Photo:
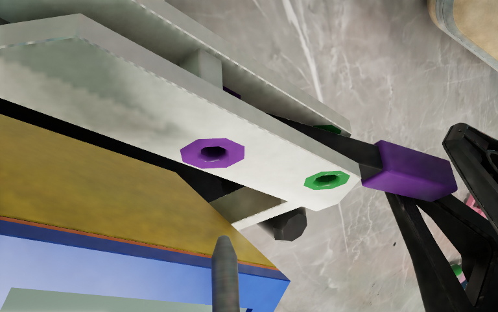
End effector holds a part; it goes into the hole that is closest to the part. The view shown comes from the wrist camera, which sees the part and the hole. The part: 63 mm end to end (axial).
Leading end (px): [223, 236]
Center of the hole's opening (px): [213, 154]
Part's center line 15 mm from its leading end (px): [225, 304]
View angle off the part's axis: 76.3 degrees
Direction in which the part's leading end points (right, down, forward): [-0.06, -0.91, 0.40]
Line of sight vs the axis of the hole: 62.0 degrees
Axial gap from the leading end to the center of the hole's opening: 25 mm
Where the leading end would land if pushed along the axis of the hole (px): [219, 143]

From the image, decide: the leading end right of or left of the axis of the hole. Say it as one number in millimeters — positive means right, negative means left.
2

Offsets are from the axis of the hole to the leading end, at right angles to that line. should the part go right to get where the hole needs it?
no

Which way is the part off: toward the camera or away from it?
Toward the camera, 6 mm.

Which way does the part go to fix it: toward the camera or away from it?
Away from the camera, 6 mm.
